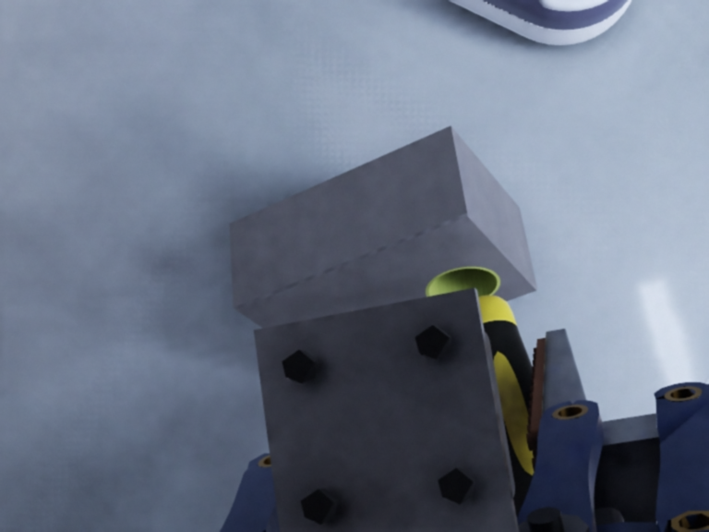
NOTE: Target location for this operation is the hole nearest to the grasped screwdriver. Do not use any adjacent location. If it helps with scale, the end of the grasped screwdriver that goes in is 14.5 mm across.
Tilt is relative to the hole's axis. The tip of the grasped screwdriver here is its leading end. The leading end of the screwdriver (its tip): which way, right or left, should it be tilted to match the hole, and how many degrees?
Right, 4.1°
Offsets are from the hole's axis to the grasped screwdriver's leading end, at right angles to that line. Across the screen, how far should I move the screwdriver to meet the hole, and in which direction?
3.8 mm to the left
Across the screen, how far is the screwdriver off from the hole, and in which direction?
3.8 mm to the right
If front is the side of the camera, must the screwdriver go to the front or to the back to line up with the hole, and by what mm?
To the back, 6.0 mm.
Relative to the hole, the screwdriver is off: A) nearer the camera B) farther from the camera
A
